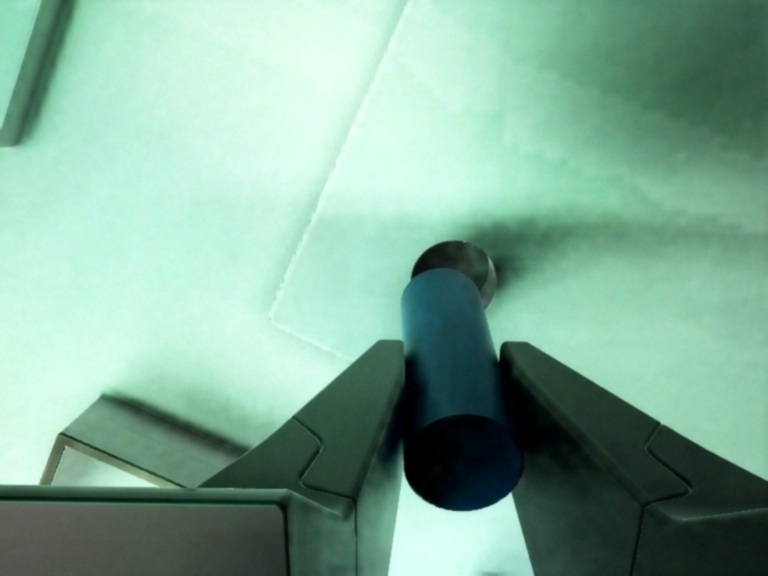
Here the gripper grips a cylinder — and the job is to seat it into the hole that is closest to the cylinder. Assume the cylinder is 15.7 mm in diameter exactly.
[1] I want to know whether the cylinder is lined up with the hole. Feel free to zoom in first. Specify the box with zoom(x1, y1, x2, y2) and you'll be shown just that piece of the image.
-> zoom(320, 150, 680, 510)
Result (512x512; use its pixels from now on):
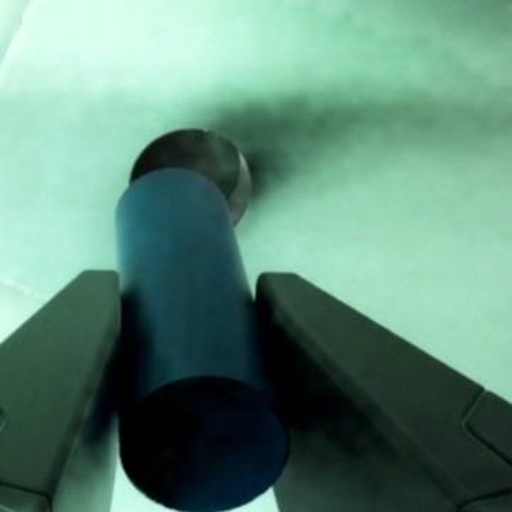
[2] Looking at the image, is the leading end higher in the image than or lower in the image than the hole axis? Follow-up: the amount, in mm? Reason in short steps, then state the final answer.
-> Leading end at [171, 219], hole at [190, 188]
Gap along the axis ≈ 4.1 mm
Pushed straight in, it lands at [170, 211]
Its miss has a component of 23.6 px toward the bottom of the picture
Scale that way ≈ 6.9 px/mm
Offset = 23.6 / 6.9 = 3.4 mm
Answer: 3.4 mm lower
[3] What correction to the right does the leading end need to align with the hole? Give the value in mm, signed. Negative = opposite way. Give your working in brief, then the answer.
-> Leading end at [171, 219], hole at [190, 188]
Gap along the axis ≈ 4.1 mm
Pushed straight in, it lands at [170, 211]
Its miss has a component of 18.8 px to the left
Scale that way ≈ 7.15 px/mm
Offset = 18.8 / 7.15 = 2.6 mm
Answer: 2.6
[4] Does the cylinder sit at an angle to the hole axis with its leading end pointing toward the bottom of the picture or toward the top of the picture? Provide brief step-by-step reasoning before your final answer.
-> Leading end at [171, 219]
30 mm back along its center line: [188, 338]
If it were straight, that would be at [181, 295]
The difference has a component of 44.4 px toward the bottom of the picture
At about 8.68 px/mm, that's 44.4 / 8.68 = 5.1 mm
Its tail end leans asin(5.1 / 30) = 10° that way, so its leading end points toward the top of the picture
Answer: up
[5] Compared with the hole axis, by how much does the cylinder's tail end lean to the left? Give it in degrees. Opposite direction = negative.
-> -2
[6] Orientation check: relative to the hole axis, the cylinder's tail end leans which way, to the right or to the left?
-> right
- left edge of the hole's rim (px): [129, 187]
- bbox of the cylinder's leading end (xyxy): [114, 166, 229, 270]
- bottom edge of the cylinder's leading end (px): [169, 270]
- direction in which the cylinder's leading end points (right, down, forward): [0.01, -0.41, 0.91]
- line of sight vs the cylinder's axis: 26°
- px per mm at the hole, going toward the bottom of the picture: 6.9
